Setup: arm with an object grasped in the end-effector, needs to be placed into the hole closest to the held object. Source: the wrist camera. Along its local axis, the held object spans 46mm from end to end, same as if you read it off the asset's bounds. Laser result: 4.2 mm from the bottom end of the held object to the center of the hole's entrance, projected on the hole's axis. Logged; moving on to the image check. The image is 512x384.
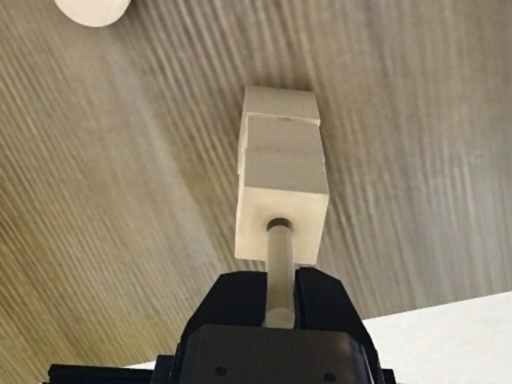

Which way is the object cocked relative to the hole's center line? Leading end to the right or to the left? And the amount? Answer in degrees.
1° right
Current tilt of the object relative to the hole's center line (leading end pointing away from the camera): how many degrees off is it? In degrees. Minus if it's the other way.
9
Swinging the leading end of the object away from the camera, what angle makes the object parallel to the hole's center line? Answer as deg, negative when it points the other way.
-9
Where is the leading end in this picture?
(279, 236)
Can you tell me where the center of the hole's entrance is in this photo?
(280, 229)
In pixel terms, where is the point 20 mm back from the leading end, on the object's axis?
(279, 267)
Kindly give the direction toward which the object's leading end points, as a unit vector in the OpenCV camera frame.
[0.03, -0.42, 0.91]
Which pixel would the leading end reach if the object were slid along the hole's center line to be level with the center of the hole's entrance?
(279, 228)
